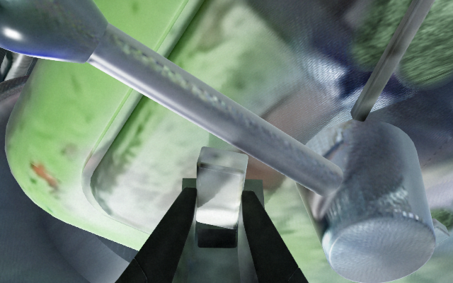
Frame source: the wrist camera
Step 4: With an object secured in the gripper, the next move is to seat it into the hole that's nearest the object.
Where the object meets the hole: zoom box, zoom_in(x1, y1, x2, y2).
zoom_in(140, 113, 310, 283)
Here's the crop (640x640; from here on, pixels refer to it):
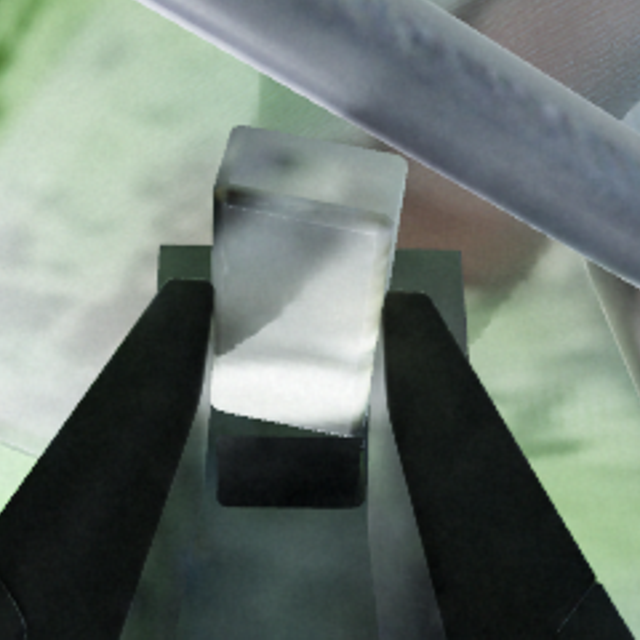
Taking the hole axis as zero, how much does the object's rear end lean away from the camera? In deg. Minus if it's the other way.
-1
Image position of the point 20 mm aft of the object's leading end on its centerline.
(302, 270)
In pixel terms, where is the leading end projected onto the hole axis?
(299, 338)
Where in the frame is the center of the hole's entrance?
(290, 471)
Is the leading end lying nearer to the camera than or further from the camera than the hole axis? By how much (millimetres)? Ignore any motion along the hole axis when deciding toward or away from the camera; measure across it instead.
6 mm nearer
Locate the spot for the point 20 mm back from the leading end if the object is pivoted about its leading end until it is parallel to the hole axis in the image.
(300, 267)
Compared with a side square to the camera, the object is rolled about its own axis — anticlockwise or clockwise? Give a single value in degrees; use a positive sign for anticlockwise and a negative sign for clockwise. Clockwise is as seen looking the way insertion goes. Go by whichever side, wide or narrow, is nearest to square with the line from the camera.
-8
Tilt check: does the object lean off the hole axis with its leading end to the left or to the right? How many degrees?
0°
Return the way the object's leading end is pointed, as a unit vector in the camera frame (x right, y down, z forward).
[-0.06, 0.63, 0.77]
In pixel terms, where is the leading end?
(291, 395)
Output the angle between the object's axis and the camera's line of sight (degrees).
30
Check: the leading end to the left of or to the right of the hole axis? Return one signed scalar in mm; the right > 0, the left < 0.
0
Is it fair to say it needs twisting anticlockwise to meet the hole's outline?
Yes
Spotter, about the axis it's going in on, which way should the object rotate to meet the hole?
Counterclockwise
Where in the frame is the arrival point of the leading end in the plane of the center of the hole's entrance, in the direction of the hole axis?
(283, 525)
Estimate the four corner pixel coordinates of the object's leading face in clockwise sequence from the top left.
(225, 347), (375, 378), (361, 444), (206, 412)
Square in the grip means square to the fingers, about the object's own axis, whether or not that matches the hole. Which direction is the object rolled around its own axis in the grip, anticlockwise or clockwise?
Clockwise
